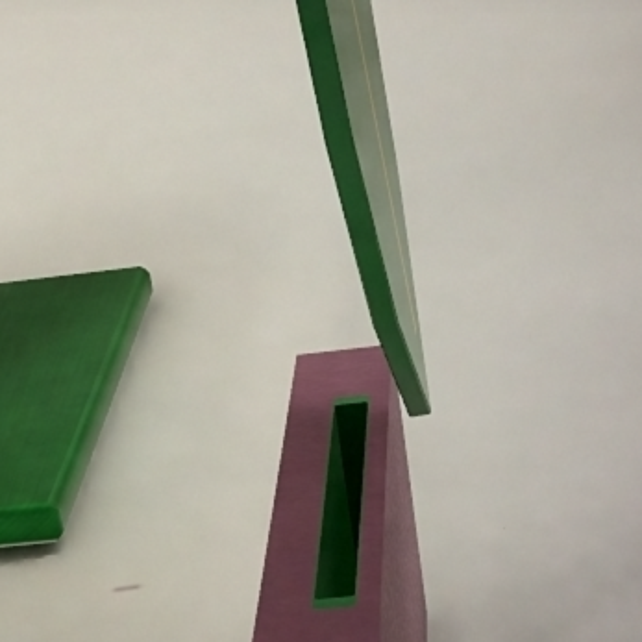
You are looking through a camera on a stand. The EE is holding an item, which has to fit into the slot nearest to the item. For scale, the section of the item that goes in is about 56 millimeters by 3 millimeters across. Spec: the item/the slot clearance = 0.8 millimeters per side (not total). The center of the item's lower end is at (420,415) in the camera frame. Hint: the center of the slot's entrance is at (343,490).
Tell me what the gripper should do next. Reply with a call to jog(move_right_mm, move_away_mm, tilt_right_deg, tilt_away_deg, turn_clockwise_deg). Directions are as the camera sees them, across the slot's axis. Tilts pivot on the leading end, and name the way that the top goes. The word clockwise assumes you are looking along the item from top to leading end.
jog(-10.8, -20.4, 4, 4, 0)
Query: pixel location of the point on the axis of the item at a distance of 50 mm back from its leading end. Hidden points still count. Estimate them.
(349,51)
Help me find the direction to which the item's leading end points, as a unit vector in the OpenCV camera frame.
[0.23, 0.88, 0.42]
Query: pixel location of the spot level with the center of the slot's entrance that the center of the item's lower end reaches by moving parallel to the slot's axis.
(420,417)
